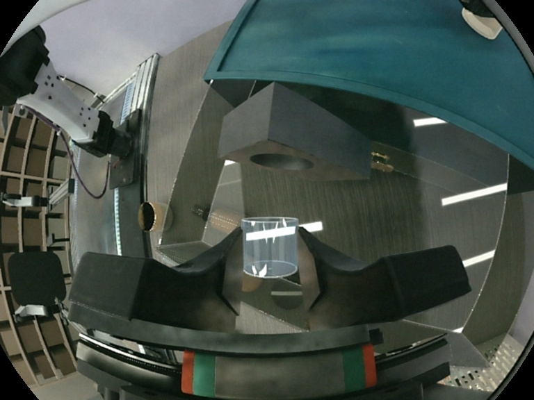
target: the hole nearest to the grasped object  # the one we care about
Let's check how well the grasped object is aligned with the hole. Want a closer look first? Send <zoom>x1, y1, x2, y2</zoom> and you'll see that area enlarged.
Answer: <zoom>190, 100, 390, 300</zoom>
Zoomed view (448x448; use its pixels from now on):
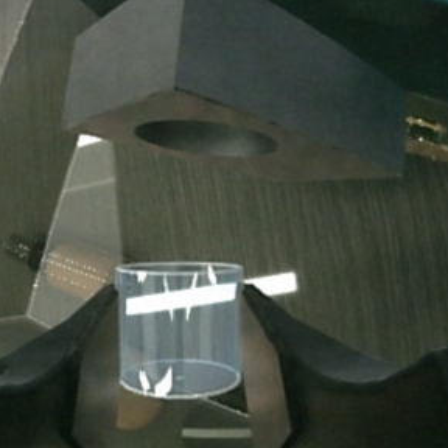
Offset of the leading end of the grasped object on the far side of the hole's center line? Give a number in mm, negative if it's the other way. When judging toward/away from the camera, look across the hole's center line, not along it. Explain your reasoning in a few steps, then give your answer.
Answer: Leading end at [179, 266], hole at [206, 140]
Gap along the axis ≈ 36.8 mm
Pushed straight in, it lands at [192, 146]
Its miss has a component of 7.5 px farther from the camera
Scale that way ≈ 0.72 px/mm
Offset = 7.5 / 0.72 = 10.4 mm
=> 10.4
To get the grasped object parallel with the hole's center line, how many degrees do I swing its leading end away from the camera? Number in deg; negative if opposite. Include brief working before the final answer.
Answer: Leading end at [179, 266]
30 mm back along its center line: [179, 362]
If it were straight, that would be at [168, 362]
The difference has a component of 0.7 px farther from the camera
At about 0.81 px/mm, that's 0.7 / 0.81 = 0.9 mm
Its rear end leans asin(0.9 / 30) = 2° that way, so its leading end points closer to the camera
=> 2
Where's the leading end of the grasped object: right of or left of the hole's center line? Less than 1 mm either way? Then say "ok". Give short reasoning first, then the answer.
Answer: Leading end at [179, 266], hole at [206, 140]
Gap along the axis ≈ 36.8 mm
Pushed straight in, it lands at [192, 146]
Its miss has a component of 12.9 px left
Scale that way ≈ 3.38 px/mm
Offset = 12.9 / 3.38 = 3.8 mm
=> left
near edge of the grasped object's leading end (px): [177, 272]
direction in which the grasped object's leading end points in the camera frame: [0.00, -1.00, 0.01]
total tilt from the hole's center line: 7°
